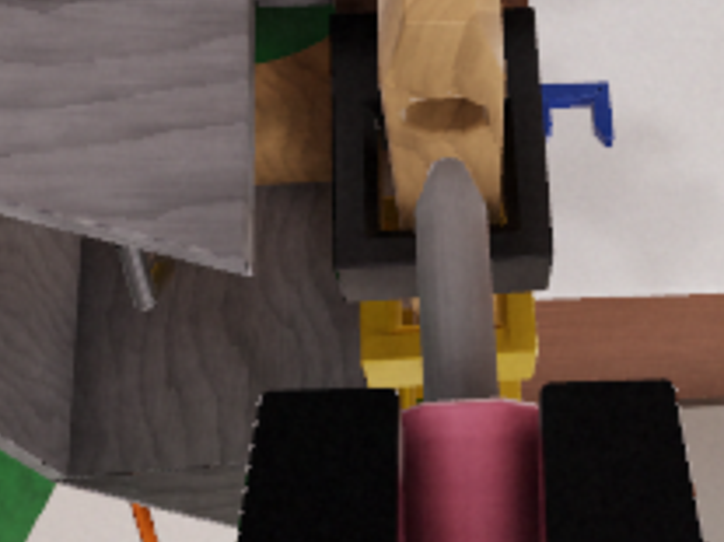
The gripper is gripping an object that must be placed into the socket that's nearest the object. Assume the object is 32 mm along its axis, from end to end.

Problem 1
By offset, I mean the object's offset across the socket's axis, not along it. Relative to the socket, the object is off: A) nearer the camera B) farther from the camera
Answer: A
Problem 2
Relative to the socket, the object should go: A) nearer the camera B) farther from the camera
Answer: B
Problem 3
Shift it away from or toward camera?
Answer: Away
